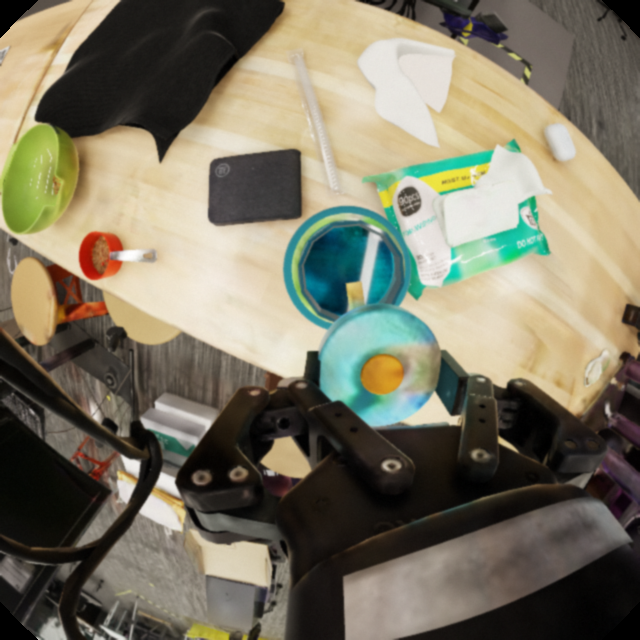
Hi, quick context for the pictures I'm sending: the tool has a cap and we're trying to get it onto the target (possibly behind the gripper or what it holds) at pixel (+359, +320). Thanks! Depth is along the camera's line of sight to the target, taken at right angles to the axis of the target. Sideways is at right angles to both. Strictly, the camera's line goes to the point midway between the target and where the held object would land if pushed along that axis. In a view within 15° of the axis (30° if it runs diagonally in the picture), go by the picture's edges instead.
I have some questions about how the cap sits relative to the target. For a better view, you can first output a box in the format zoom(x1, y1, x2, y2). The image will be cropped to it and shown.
zoom(260, 180, 510, 430)
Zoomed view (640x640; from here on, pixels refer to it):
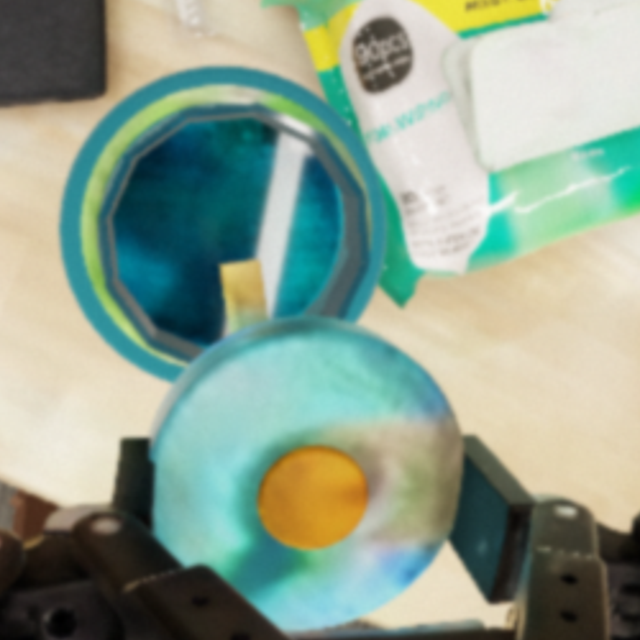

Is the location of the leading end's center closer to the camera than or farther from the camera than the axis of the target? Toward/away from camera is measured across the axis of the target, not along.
Farther

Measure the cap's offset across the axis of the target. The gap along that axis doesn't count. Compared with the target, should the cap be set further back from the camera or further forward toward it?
Further forward

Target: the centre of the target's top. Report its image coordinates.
[254, 360]

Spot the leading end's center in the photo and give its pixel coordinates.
[298, 466]

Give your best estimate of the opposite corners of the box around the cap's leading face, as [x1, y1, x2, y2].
[145, 315, 442, 599]

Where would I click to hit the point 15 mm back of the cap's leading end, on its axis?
[311, 492]

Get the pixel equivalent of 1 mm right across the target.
4.5

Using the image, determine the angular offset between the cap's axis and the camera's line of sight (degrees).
23

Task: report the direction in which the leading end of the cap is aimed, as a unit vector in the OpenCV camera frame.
[0.01, -0.21, 0.98]

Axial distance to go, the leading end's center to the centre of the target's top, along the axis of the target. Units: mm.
Can't tell exactly when looking along the axis: roughly 2 to 20 mm. A side view would help.

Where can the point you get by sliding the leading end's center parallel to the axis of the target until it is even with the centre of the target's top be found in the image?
[294, 456]

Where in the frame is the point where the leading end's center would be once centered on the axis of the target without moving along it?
[257, 367]
